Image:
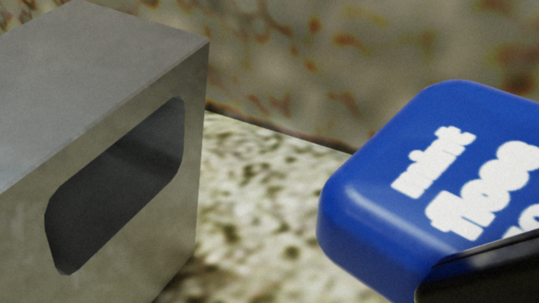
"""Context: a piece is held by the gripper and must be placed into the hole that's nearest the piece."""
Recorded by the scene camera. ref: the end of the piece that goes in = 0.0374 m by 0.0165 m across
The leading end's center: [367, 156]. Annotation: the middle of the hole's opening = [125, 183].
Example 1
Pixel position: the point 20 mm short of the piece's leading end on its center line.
[487, 215]

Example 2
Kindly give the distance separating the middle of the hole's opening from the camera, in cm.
9.2 cm

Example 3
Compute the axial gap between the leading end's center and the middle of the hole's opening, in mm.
38.1 mm

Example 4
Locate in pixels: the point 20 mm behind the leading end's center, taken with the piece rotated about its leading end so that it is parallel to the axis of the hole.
[495, 202]

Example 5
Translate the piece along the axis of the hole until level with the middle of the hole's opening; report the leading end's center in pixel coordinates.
[181, 90]

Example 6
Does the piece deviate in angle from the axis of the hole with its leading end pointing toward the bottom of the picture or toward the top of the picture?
Up

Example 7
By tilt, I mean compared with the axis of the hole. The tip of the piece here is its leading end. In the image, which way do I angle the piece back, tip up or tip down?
Tip down

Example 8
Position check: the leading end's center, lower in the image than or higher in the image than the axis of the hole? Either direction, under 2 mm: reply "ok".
Higher

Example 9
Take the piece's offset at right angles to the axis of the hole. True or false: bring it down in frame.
True

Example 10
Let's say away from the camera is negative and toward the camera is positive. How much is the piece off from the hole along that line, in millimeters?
-7.9 mm

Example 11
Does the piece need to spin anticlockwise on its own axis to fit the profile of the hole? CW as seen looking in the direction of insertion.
No

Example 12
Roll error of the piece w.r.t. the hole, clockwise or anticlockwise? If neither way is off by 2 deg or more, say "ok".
Anticlockwise

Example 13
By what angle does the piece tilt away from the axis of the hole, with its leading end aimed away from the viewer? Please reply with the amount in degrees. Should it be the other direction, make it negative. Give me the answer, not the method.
12

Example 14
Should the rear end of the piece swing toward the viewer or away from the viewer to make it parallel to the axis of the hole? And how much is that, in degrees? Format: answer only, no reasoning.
Away, 12 deg
